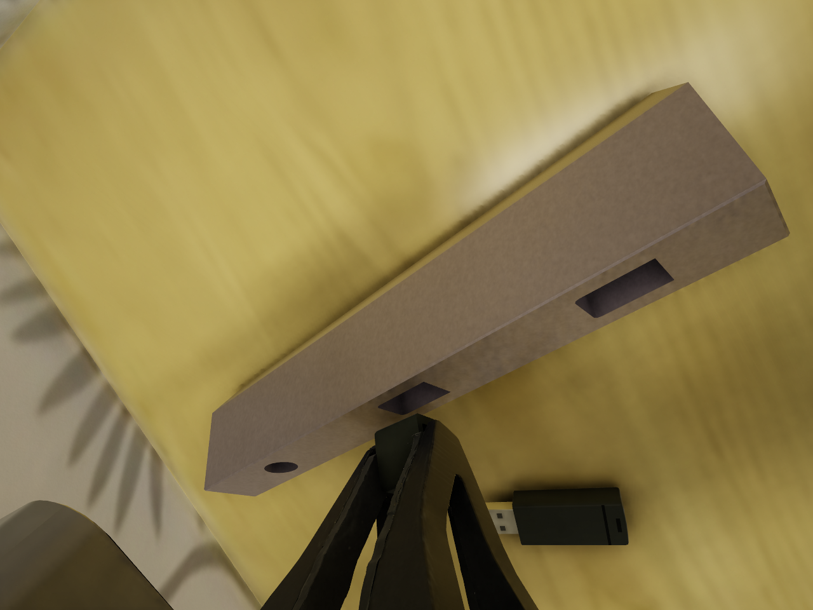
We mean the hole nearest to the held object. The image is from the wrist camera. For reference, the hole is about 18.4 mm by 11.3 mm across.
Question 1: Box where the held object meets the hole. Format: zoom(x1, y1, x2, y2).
zoom(320, 340, 480, 500)
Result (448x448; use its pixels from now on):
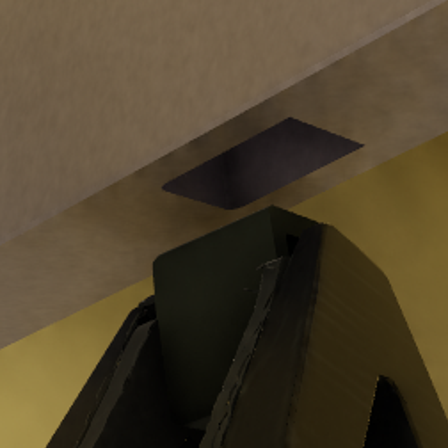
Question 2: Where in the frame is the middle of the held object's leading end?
[233, 239]
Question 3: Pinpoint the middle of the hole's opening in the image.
[259, 167]
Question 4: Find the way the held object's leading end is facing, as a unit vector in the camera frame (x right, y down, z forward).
[-0.15, -0.81, 0.56]
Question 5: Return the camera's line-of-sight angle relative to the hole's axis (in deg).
66°
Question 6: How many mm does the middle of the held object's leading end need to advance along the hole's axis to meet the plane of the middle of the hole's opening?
3.3 mm
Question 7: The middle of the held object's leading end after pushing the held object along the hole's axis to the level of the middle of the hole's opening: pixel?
[230, 210]
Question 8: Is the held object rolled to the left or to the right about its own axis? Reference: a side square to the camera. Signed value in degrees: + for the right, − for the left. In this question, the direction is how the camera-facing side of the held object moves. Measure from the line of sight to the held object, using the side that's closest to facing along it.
-35
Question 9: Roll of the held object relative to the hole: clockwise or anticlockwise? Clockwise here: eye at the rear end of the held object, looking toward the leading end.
Clockwise
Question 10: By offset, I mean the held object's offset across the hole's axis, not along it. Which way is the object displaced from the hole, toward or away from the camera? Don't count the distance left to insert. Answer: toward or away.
away
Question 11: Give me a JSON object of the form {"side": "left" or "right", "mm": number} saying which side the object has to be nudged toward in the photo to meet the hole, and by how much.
{"side": "right", "mm": 3.6}
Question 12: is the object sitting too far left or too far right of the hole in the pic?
too far left
